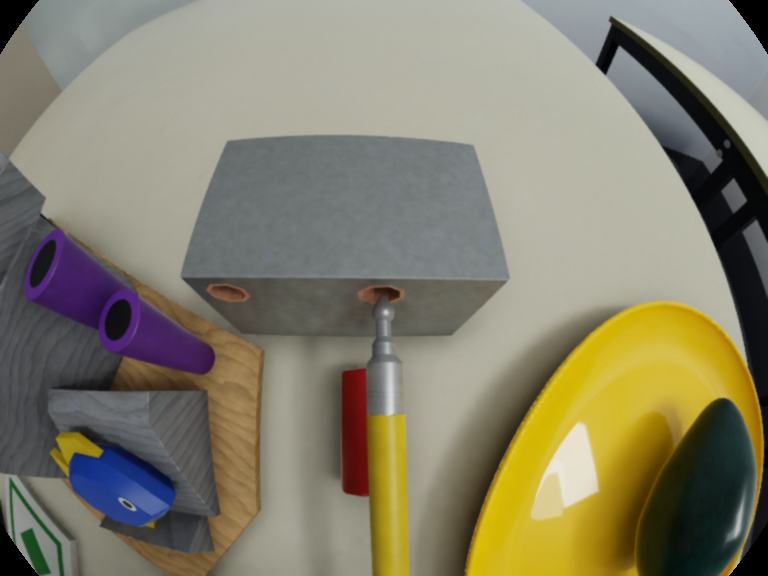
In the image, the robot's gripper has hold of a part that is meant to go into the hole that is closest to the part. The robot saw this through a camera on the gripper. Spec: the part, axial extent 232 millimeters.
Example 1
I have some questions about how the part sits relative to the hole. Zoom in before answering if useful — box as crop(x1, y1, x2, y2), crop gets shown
crop(330, 250, 470, 390)
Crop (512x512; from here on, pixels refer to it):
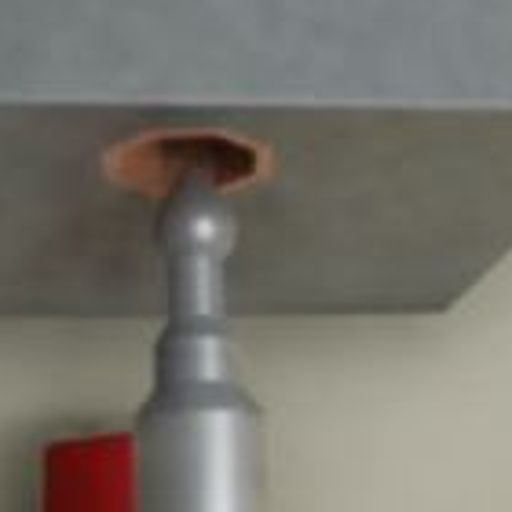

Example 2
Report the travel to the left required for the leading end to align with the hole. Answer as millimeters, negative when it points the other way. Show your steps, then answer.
Leading end at (192, 170), hole at (187, 164)
Gap along the axis ≈ 0.6 mm
Pushed straight in, it lands at (192, 162)
Its miss has a component of 5.0 px to the right
Scale that way ≈ 13.9 px/mm
Offset = 5.0 / 13.9 = 0.4 mm
=> 0.4

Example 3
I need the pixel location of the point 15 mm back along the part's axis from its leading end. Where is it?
(198, 378)

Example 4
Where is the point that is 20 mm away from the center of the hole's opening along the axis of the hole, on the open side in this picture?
(195, 441)

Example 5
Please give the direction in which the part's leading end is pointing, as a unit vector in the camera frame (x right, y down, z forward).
[-0.03, -0.93, 0.36]

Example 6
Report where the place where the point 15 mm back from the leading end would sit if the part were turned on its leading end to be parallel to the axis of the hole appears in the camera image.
(198, 376)
